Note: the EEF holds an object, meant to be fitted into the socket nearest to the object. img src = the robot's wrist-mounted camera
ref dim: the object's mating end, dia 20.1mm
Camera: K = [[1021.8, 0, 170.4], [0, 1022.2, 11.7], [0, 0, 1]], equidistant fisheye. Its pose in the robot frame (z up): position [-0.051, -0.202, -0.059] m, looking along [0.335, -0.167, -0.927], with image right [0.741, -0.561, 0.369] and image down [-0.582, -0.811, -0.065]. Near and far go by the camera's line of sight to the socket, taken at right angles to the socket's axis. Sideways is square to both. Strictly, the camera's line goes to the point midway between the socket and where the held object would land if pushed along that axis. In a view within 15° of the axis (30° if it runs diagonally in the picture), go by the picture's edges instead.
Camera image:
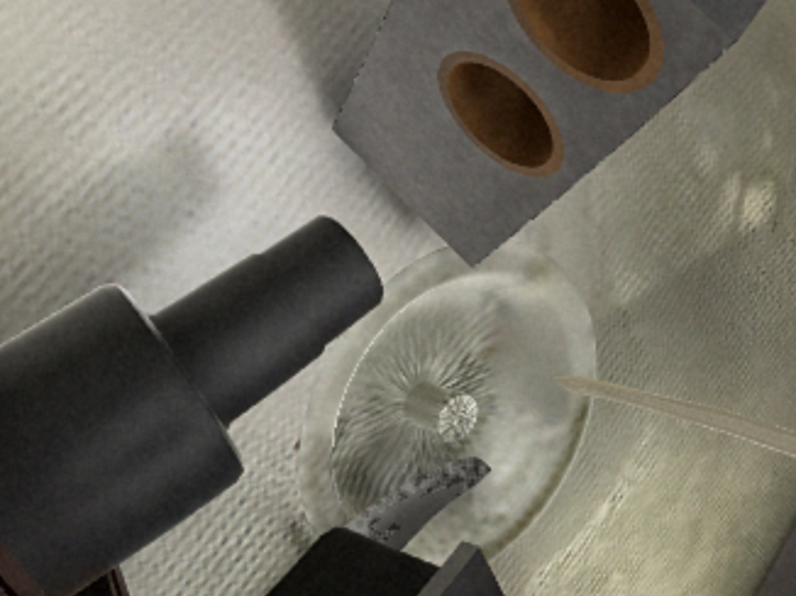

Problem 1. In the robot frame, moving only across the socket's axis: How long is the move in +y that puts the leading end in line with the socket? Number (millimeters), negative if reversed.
3.4
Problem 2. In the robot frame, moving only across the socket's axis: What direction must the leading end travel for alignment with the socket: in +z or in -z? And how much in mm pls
+z, 7.8 mm
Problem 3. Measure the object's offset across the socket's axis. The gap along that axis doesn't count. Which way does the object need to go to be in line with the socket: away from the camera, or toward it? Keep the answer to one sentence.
It needs to go toward the camera.
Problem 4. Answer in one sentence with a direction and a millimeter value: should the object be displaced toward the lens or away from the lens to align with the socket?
It should be displaced 8.5 mm toward the lens.
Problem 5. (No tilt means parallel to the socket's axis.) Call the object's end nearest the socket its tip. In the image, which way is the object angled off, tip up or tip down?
Tip down
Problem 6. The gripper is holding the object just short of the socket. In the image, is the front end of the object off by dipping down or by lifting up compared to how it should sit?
down
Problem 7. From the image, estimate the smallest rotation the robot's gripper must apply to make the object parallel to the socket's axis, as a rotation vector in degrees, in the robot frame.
[0, 7, 5]
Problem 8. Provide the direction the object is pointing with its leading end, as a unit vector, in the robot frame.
[0.99, -0.09, 0.13]
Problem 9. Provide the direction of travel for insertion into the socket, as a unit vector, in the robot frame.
[1.00, 0.00, 0.00]
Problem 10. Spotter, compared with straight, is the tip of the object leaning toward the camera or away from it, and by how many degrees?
Toward the camera, 4°
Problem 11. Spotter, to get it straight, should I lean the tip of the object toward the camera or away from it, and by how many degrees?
Away from the camera, 4°
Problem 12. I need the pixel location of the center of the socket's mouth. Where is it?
[499, 116]
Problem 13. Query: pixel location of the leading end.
[352, 256]
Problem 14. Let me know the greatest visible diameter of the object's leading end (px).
108 px
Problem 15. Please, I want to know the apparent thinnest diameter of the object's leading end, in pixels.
27 px
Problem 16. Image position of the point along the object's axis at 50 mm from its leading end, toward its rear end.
[86, 437]
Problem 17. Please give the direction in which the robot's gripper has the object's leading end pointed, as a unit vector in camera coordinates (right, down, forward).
[0.83, -0.51, 0.23]
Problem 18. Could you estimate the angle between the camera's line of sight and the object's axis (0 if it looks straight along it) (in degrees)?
76°
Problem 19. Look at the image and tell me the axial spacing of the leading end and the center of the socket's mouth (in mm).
31.7 mm
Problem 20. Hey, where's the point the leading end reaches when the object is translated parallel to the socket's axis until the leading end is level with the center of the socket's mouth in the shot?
[479, 130]
